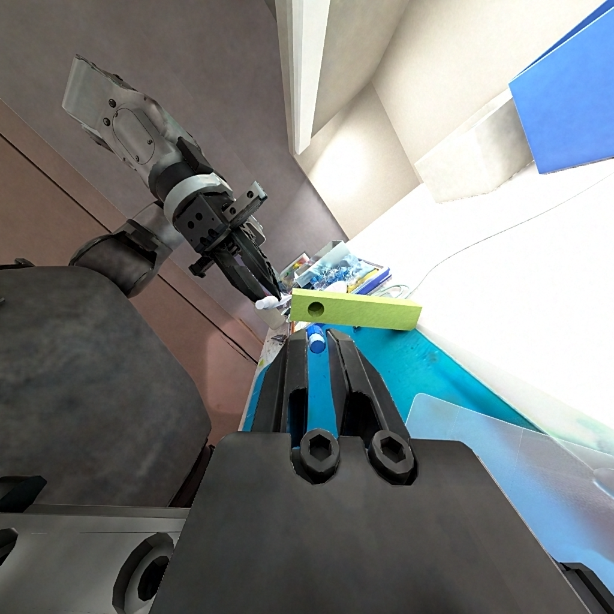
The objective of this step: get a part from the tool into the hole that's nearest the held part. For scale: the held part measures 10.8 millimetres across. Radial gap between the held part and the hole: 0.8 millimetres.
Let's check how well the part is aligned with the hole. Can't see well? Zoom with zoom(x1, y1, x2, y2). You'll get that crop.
zoom(250, 290, 350, 390)
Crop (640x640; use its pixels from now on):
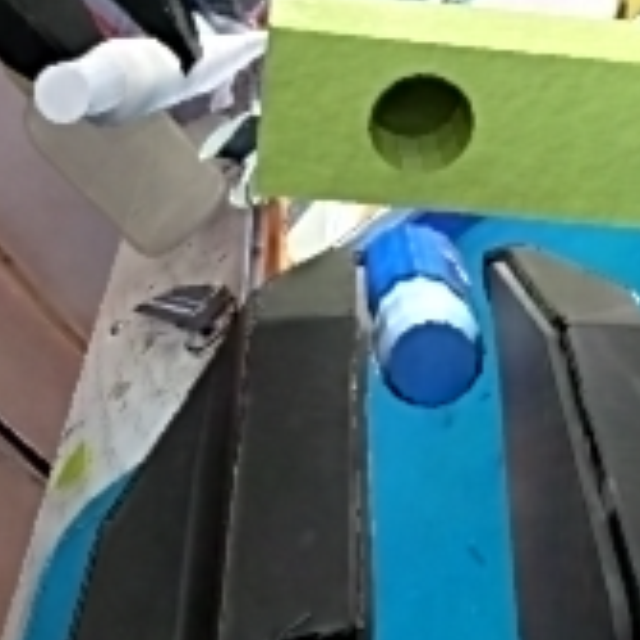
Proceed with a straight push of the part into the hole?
No. Tilt the part's back end 2.3° left and 6.9° to the far side, pivoting on its leading end. Move the part 5.1 mm right and 3.8 mm to the near side. Then slide it straight in.
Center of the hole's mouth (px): (421, 124)
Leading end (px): (408, 276)
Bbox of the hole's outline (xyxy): [368, 73, 474, 173]
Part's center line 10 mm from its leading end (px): (419, 317)
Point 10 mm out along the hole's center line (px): (430, 157)
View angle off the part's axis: 22.1°
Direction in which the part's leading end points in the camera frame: [-0.07, -0.23, 0.97]
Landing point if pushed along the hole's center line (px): (386, 163)
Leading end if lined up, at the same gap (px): (451, 230)
